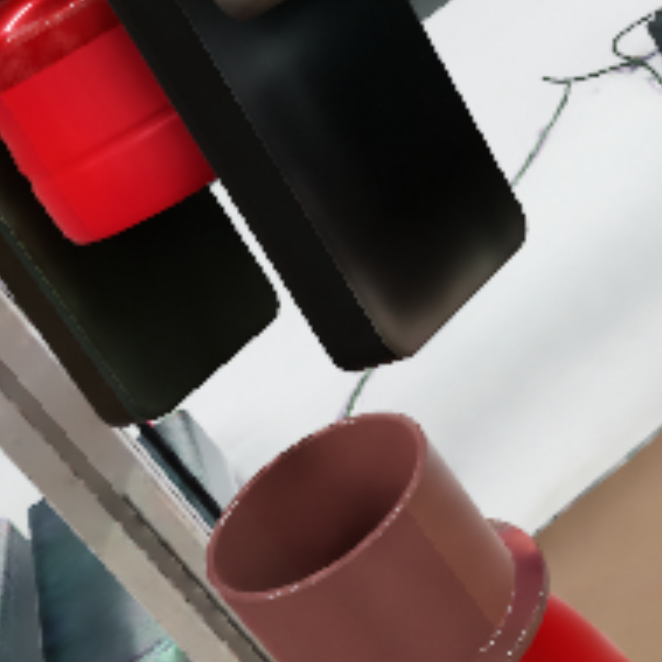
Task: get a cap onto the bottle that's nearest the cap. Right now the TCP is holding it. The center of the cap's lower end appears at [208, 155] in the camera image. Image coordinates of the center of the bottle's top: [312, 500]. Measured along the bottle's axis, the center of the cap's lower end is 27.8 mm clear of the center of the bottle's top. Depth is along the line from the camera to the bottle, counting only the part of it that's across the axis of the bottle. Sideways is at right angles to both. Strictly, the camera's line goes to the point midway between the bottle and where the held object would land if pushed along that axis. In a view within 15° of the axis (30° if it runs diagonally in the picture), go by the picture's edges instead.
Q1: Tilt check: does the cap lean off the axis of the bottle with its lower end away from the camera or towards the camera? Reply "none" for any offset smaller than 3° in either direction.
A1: Towards
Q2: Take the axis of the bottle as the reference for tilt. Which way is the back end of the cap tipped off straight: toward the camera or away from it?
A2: The back end is tipped away from the camera.
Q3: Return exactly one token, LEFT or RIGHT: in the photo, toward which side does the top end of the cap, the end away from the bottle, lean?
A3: RIGHT
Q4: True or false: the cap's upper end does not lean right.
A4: false
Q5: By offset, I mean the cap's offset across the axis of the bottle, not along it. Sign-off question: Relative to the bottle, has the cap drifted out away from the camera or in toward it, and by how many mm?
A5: Out away from the camera, 10.6 mm
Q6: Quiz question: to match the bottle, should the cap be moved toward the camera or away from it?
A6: Toward it
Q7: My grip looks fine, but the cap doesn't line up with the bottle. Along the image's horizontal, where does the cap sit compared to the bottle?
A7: To the right of it.
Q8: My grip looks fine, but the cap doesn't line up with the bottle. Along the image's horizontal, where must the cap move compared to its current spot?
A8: To the left of it.
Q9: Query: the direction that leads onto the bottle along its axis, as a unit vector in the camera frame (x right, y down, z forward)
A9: [0.49, 0.70, 0.52]
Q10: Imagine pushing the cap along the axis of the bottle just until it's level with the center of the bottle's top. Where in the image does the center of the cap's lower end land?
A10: [373, 389]
